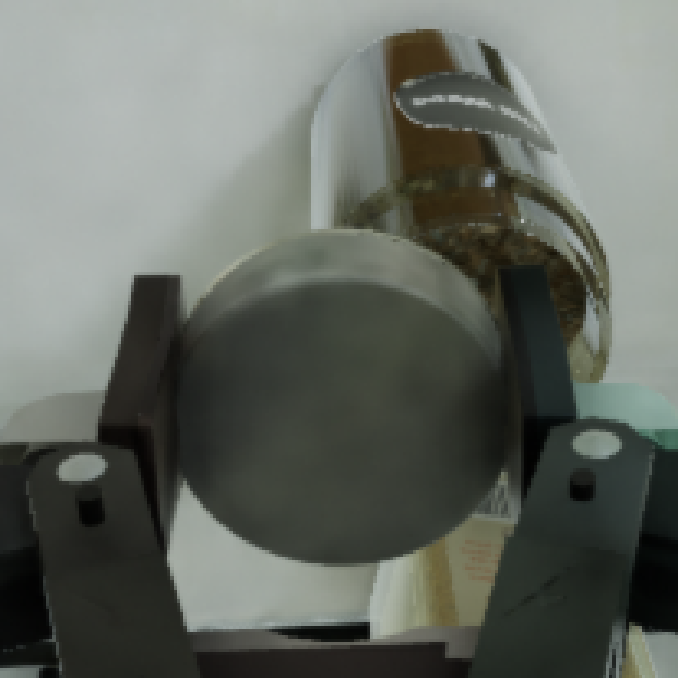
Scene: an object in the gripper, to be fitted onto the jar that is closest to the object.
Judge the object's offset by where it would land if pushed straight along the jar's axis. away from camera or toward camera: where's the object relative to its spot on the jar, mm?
away from camera, 1 mm
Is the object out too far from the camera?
Yes
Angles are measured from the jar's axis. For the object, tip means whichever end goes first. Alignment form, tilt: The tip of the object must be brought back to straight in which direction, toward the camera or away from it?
The tip must be brought back 2° away from the camera.
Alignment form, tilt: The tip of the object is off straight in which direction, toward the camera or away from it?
The tip is off straight by 2° toward the camera.
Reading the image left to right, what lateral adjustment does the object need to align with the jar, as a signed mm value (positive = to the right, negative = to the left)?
+18 mm
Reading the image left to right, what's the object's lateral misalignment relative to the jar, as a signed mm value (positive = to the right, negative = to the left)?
-18 mm
